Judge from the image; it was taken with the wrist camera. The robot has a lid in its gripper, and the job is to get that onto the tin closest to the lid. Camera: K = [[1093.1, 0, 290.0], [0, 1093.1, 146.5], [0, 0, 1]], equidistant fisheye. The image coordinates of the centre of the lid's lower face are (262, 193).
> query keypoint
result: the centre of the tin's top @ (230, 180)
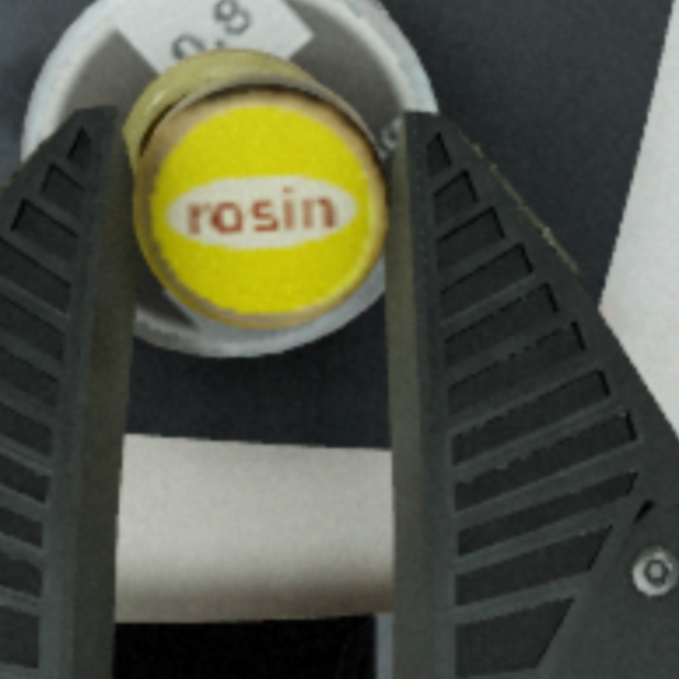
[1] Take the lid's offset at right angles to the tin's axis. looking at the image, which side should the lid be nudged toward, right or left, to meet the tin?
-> left
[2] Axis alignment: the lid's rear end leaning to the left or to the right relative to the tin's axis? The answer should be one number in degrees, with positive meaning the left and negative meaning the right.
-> 1
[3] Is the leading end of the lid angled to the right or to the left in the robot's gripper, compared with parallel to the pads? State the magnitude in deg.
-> 0°
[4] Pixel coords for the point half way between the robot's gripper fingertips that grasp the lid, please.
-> (261, 170)
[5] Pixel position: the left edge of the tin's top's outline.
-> (122, 170)
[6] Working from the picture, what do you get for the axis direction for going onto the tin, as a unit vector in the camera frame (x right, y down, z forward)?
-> [-0.01, -0.25, 0.97]
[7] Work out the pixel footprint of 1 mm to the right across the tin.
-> 8.1
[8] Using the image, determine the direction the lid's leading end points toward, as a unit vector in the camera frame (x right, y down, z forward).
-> [0.00, -0.26, 0.96]
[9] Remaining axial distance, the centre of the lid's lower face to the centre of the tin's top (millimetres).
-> 3 mm
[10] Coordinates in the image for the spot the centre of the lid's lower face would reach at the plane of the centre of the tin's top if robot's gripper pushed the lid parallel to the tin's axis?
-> (263, 185)
